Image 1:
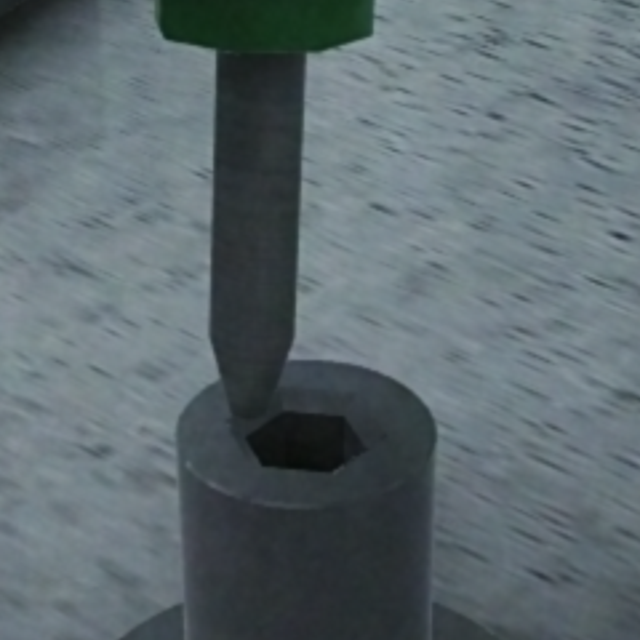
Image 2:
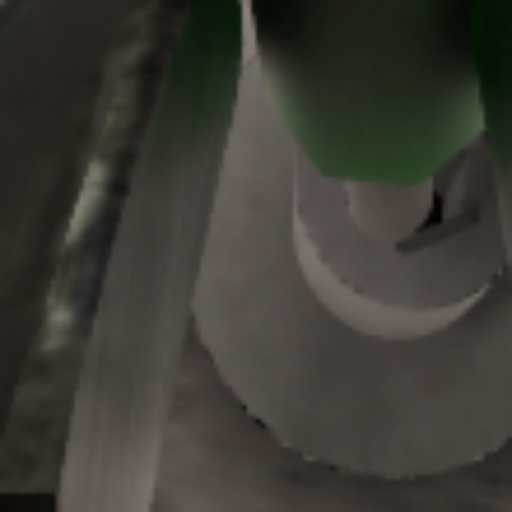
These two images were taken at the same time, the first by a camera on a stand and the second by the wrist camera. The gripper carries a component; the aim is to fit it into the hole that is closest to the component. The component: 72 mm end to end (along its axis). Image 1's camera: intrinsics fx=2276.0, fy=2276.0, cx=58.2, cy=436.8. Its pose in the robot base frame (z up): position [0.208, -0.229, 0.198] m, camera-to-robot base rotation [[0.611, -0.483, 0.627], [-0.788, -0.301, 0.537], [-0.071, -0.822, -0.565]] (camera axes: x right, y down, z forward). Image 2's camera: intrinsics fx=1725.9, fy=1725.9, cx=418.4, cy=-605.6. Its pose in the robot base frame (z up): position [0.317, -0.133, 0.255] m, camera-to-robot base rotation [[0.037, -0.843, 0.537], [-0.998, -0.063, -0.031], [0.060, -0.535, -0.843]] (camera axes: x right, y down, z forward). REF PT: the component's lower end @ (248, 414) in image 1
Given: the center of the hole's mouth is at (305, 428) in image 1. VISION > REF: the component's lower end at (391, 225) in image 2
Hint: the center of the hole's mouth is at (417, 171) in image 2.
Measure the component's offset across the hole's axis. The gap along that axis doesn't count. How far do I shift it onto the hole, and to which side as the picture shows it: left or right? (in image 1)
4.6 mm to the right
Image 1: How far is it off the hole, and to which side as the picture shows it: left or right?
4.6 mm to the left
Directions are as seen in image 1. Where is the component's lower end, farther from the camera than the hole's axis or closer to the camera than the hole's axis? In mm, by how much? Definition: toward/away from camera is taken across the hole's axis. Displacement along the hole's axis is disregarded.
2.8 mm closer
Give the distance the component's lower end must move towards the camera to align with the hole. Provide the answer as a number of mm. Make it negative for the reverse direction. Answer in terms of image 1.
-2.8
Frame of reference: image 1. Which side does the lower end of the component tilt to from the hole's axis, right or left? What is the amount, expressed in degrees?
3° left
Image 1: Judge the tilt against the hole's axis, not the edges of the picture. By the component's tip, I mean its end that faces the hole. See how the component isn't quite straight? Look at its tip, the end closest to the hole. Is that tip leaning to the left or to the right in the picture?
Left
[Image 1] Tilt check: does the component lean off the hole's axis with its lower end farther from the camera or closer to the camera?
Closer
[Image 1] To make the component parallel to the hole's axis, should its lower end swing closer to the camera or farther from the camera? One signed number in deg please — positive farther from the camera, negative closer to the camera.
+12
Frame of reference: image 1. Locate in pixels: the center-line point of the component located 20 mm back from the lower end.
(256, 180)
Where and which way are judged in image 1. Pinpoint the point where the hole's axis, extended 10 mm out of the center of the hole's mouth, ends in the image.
(304, 327)
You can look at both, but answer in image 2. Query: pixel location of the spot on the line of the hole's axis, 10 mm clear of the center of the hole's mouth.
(424, 152)
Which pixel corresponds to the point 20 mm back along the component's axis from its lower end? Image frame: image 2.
(386, 134)
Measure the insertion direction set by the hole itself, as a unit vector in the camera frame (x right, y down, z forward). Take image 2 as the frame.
[-0.06, 0.53, 0.84]
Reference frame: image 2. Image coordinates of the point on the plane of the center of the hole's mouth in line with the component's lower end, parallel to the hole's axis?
(389, 231)
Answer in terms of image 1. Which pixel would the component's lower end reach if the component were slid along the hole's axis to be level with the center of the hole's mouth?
(249, 449)
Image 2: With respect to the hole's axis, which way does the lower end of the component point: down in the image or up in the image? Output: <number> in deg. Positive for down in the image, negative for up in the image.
+12
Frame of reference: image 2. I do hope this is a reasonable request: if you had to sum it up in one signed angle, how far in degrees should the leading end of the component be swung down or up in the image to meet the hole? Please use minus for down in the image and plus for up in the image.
+12°
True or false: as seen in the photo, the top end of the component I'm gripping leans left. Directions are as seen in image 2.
True
